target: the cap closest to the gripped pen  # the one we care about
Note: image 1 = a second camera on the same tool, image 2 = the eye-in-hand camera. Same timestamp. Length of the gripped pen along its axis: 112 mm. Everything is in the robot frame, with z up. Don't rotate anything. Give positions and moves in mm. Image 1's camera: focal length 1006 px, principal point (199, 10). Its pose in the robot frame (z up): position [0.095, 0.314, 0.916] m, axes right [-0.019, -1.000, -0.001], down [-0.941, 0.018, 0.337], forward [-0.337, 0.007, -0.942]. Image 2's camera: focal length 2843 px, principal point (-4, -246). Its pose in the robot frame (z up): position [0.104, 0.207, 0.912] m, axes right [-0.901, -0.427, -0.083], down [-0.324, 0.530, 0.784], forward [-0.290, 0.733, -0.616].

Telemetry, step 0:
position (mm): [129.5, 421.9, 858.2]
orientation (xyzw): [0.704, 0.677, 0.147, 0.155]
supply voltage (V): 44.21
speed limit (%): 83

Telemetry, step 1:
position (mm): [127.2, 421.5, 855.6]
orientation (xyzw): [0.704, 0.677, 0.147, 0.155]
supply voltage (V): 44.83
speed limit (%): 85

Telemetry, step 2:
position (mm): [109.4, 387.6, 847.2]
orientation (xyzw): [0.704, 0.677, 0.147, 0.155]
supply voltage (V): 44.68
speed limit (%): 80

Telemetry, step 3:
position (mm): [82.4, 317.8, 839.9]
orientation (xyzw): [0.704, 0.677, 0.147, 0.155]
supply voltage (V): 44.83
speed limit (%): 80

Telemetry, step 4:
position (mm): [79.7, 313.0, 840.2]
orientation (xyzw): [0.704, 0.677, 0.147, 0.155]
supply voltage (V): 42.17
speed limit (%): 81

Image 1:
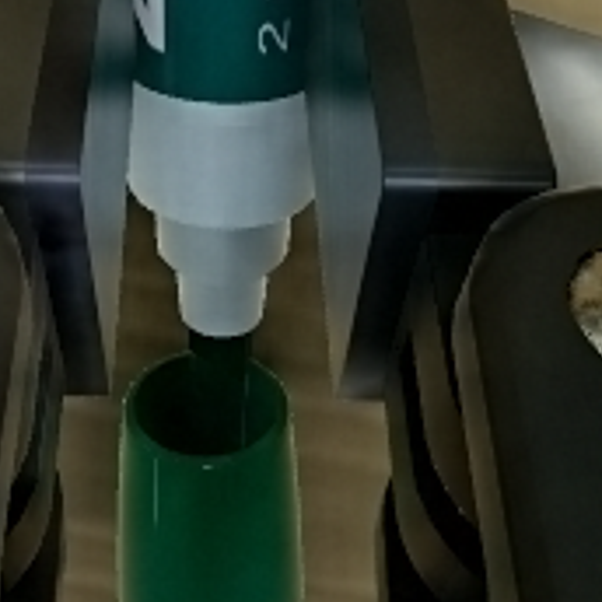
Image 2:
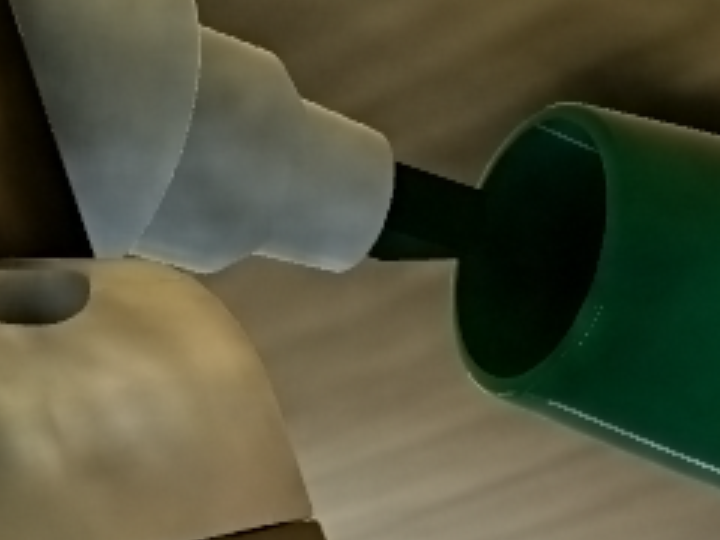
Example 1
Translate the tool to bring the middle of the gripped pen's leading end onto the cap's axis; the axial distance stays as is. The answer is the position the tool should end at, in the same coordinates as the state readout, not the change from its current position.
[79.7, 315.3, 838.4]
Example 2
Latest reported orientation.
[0.704, 0.677, 0.147, 0.155]
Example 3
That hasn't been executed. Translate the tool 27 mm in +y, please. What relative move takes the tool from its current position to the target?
[0.0, 27.0, 0.0]
